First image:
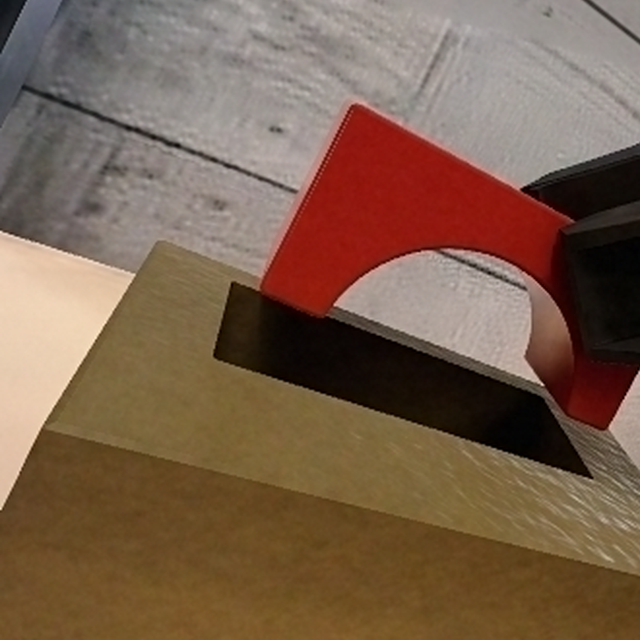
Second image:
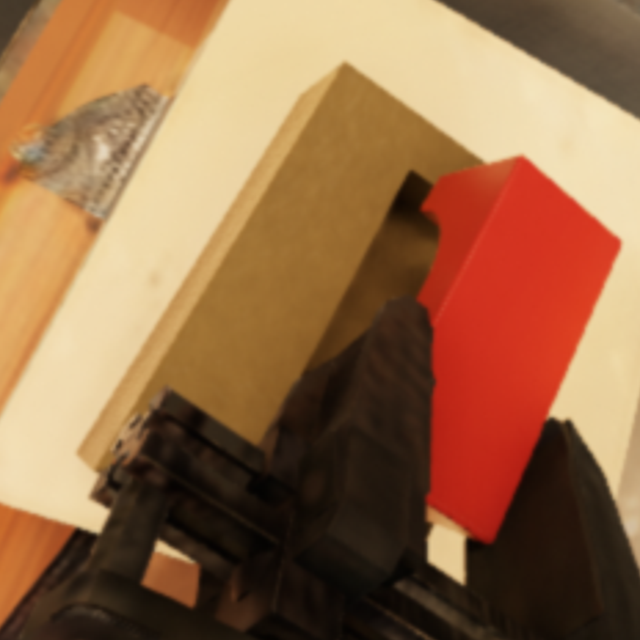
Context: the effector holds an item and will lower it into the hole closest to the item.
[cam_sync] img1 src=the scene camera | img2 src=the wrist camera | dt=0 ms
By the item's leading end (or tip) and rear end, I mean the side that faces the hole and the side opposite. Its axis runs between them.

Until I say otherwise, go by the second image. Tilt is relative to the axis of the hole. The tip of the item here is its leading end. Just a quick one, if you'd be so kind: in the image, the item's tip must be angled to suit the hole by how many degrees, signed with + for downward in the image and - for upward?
+2°
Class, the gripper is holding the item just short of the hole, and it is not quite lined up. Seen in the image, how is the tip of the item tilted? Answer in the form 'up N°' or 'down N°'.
up 2°
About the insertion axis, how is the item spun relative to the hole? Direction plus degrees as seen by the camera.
CW 3°
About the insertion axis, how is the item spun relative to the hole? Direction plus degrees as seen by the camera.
CW 3°
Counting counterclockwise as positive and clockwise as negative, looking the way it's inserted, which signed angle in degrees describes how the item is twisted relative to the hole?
-3°
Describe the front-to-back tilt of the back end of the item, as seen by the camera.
Leaning away from the camera
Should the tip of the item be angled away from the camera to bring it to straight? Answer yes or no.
yes
